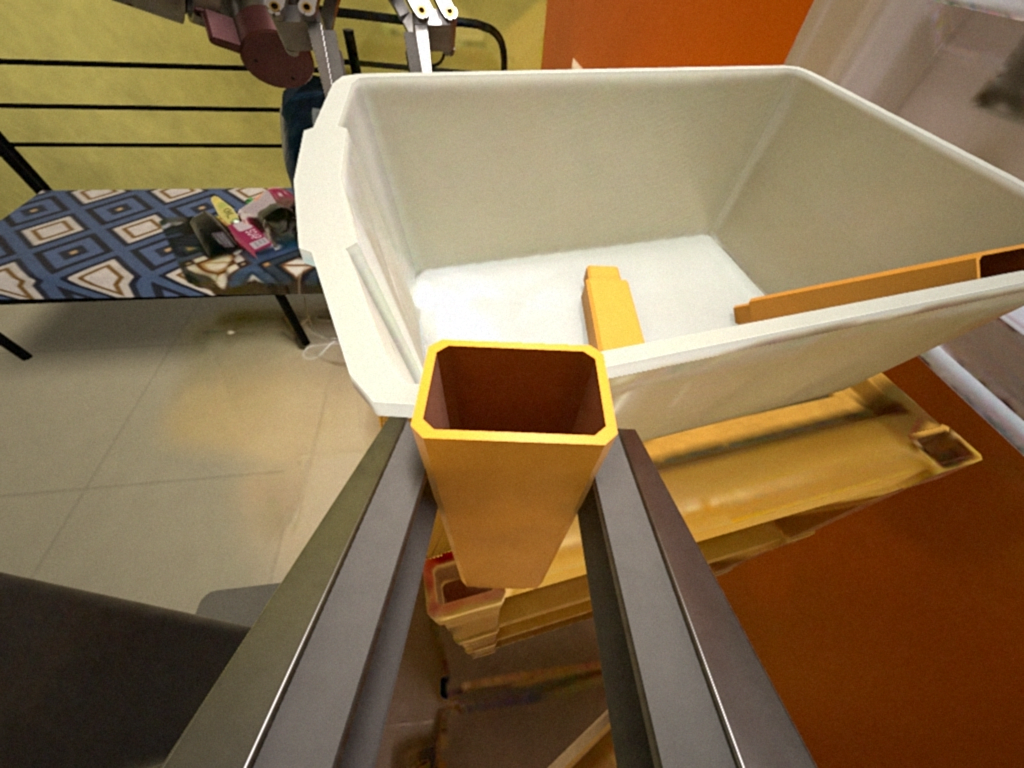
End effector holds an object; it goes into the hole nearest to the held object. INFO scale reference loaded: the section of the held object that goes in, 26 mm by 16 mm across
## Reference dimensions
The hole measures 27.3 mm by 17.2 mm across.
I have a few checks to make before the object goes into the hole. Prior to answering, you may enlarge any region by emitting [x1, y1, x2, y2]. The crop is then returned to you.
[430, 450, 630, 650]
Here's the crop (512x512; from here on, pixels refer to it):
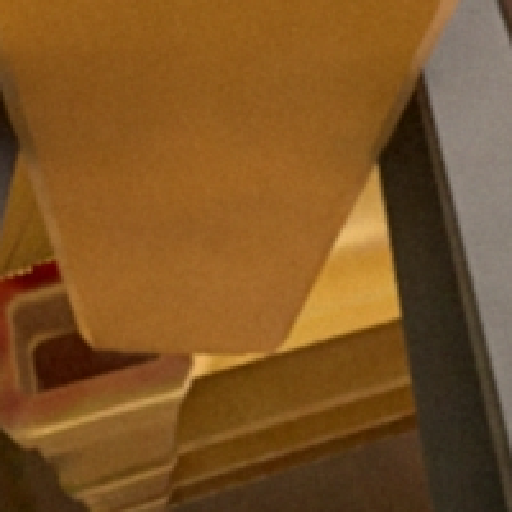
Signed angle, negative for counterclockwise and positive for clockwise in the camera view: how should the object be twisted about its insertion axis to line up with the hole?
-16.0°
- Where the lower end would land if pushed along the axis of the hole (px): (183, 307)
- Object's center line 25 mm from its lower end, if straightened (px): (188, 270)
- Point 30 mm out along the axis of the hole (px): (75, 287)
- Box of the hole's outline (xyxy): [4, 259, 168, 400]
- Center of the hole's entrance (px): (85, 326)
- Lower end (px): (184, 305)
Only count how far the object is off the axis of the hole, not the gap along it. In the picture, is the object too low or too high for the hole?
It's too high in the picture.
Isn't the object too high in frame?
Yes
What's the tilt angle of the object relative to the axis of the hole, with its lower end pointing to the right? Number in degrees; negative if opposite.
0.5
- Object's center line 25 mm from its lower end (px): (186, 270)
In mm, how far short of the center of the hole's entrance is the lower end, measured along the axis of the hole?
Hard to tell from nearly end-on: roughly 0 to 7 mm. A side view would settle it.
